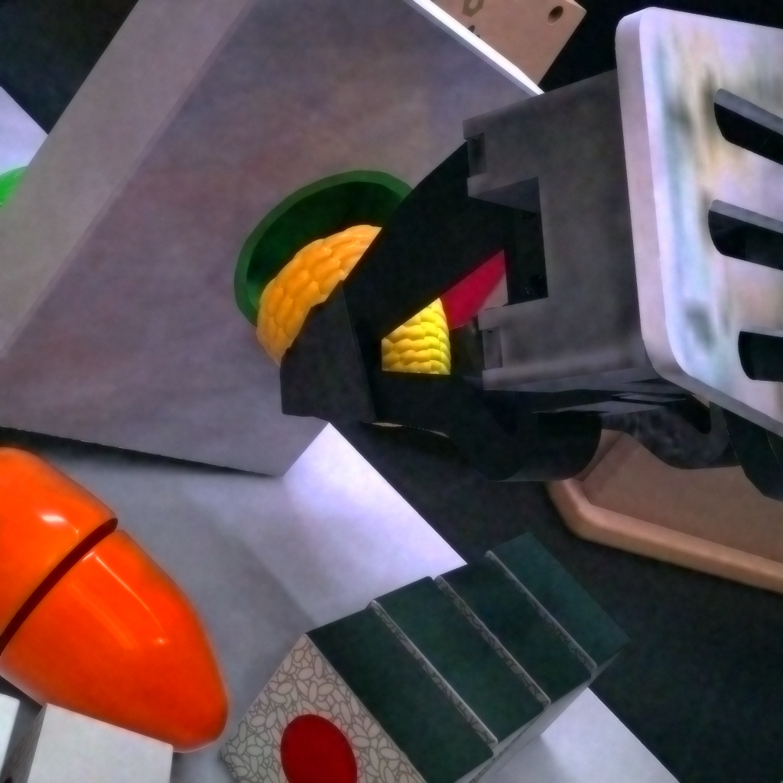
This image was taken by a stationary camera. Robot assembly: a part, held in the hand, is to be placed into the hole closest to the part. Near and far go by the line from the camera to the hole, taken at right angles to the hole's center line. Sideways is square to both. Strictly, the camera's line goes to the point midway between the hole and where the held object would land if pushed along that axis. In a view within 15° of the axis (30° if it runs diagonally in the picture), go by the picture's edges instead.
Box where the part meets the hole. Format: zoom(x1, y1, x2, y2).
zoom(180, 100, 540, 460)
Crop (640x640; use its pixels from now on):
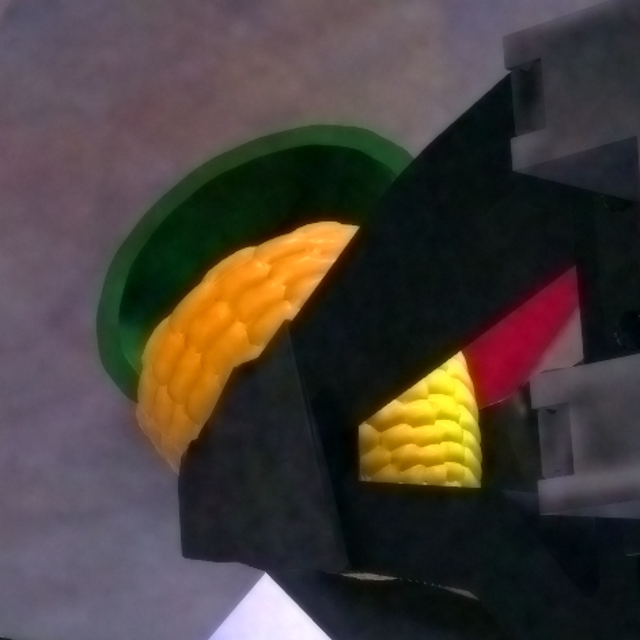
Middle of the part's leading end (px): (277, 345)
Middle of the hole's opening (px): (268, 276)
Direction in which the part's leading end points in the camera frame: [-0.51, -0.68, 0.53]
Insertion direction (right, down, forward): [-0.50, -0.67, 0.54]
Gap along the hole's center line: 7.3 mm
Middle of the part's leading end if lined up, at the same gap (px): (295, 311)
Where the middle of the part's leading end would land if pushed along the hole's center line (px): (251, 309)
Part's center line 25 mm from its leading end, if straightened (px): (375, 475)

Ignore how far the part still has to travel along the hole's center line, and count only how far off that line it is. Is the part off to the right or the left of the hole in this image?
The left

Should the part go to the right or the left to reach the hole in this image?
The right

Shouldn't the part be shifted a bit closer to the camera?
Yes

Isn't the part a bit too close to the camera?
No

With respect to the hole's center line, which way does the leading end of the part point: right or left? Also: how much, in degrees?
Left, 1°

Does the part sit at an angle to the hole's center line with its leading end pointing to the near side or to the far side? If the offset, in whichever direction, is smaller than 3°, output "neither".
neither
